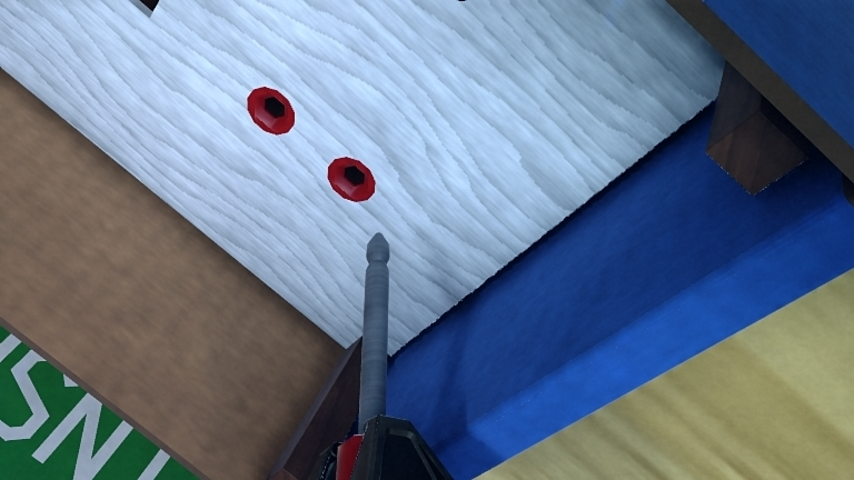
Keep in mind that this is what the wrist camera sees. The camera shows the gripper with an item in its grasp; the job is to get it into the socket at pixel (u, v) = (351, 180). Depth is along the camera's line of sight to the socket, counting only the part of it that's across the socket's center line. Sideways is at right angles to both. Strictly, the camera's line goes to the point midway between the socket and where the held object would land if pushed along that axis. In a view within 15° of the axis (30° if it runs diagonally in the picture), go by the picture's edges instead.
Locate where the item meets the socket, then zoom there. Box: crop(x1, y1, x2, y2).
crop(230, 60, 600, 430)
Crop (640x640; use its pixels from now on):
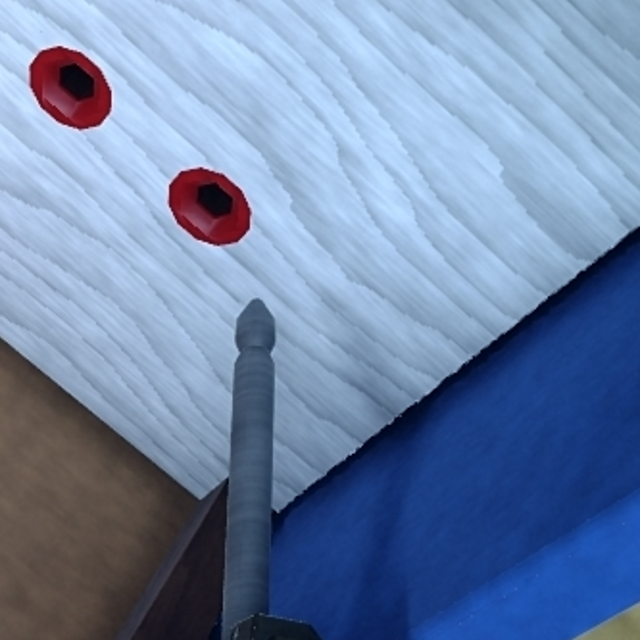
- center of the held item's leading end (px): (256, 302)
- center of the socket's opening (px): (209, 207)
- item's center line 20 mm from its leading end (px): (250, 469)
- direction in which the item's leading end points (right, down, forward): [-0.01, -0.77, 0.64]
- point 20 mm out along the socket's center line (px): (130, 309)
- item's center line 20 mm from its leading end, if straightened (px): (172, 428)
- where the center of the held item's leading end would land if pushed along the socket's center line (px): (319, 209)
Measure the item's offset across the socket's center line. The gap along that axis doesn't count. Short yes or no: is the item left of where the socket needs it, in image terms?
No
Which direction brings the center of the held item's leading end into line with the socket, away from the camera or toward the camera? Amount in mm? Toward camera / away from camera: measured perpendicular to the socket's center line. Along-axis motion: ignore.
9.1 mm away
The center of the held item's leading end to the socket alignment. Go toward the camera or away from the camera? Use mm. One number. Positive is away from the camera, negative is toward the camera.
9.1
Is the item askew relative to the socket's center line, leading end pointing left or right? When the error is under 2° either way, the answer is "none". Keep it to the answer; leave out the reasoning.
left
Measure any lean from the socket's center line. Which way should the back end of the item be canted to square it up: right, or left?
It should be canted left.
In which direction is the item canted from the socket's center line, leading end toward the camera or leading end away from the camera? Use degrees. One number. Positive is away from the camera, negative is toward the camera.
-1
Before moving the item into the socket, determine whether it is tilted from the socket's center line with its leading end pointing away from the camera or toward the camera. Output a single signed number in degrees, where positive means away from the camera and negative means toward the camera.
-1
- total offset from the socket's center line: 13.5 mm
